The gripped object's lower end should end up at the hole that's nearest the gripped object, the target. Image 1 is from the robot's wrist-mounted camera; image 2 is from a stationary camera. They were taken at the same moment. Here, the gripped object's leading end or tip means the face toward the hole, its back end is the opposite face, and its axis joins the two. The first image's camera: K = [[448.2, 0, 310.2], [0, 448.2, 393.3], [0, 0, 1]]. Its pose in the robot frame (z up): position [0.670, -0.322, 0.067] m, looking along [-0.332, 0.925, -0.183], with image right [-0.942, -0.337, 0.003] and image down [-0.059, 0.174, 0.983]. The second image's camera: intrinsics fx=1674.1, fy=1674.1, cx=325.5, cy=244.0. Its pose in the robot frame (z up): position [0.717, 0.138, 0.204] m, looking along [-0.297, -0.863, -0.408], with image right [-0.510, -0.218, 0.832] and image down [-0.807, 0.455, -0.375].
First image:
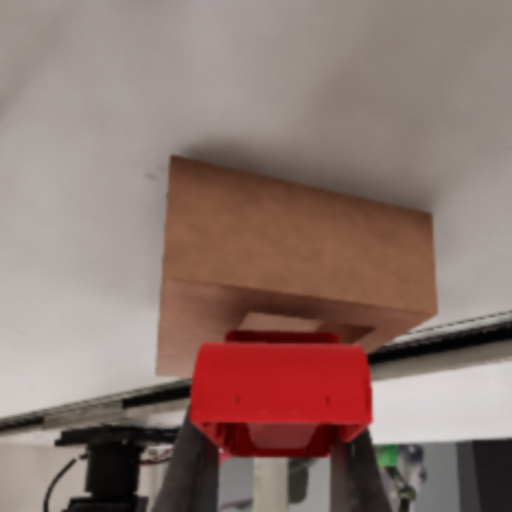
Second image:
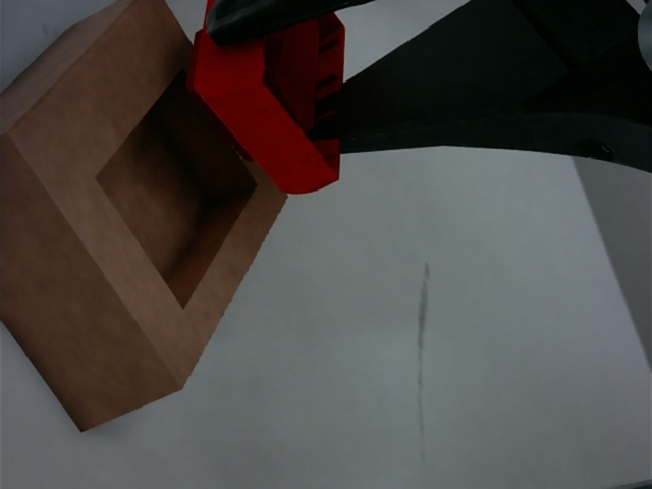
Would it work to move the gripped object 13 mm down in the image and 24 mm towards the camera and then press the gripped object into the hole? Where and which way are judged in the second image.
Not yet. Swing the gripped object's back end 2.5° towards the camera, pivoting on its leading end. Twist it 15.5° clockwise, as seen from its back end. Then make that move, and push it straight in.
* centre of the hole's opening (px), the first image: [281, 352]
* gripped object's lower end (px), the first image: [282, 350]
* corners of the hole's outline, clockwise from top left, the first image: [248, 312], [377, 327], [301, 377], [213, 370]
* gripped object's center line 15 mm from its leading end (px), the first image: [281, 408]
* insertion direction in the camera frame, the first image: [0.00, -0.98, 0.18]
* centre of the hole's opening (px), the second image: [183, 181]
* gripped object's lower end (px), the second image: [222, 97]
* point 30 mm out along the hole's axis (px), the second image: [292, 128]
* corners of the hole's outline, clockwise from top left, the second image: [182, 67], [257, 185], [183, 309], [94, 177]
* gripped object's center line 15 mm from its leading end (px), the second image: [274, 69]
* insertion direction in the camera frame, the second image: [-0.83, 0.38, 0.41]
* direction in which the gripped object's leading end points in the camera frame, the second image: [-0.83, 0.41, 0.37]
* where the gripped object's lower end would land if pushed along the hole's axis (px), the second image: [198, 109]
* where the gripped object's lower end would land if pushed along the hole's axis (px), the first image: [282, 323]
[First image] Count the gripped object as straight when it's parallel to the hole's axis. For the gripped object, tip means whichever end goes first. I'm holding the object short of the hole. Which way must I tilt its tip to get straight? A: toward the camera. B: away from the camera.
A
